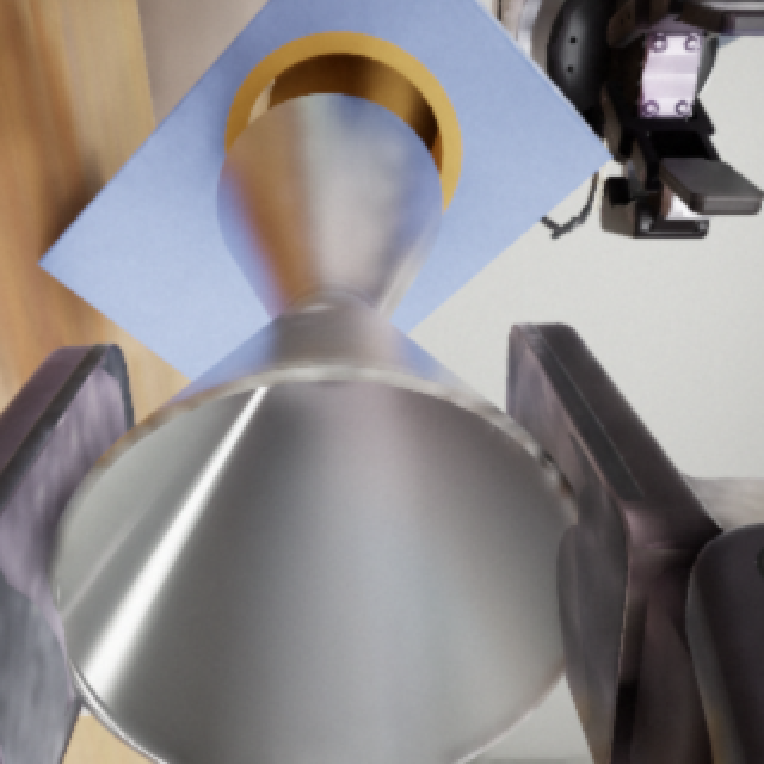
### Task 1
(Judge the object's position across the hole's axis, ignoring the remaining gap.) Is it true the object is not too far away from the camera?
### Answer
No

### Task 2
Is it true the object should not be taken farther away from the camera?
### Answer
Yes

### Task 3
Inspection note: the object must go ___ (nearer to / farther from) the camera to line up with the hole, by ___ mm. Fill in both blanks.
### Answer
Nearer to, 2.0 mm

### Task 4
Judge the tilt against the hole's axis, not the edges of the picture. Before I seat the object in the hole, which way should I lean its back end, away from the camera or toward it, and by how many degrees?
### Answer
Away from the camera, by 6 degrees.

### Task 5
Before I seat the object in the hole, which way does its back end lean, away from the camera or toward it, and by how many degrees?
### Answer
Toward the camera, by 6 degrees.

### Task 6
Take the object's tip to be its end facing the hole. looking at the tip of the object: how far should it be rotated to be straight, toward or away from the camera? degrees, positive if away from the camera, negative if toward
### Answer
-6°

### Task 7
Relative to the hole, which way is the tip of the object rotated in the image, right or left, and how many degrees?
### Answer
Left, 4 degrees
